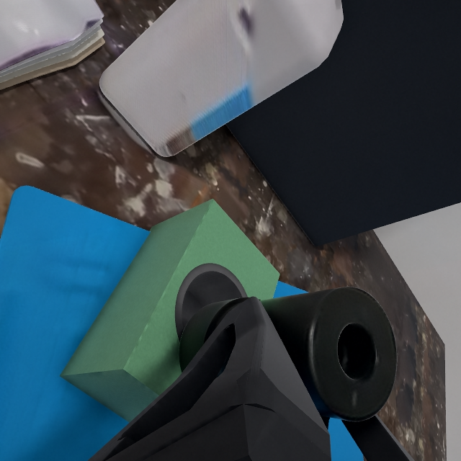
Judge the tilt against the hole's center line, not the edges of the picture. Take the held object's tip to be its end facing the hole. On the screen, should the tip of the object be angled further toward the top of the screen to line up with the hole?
No

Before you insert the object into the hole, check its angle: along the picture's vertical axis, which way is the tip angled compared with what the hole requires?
Up

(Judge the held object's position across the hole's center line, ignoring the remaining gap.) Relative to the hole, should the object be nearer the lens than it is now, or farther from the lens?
Farther

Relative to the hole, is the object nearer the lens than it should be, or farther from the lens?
Nearer

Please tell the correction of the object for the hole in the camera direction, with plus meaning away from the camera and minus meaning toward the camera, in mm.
+7.3 mm

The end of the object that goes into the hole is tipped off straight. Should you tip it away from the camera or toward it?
toward

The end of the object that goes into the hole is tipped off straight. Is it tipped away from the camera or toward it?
away

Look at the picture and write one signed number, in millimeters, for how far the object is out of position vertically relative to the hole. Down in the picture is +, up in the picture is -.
+15.2 mm

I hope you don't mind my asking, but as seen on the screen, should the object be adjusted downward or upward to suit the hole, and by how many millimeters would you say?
Upward, 15.2 mm
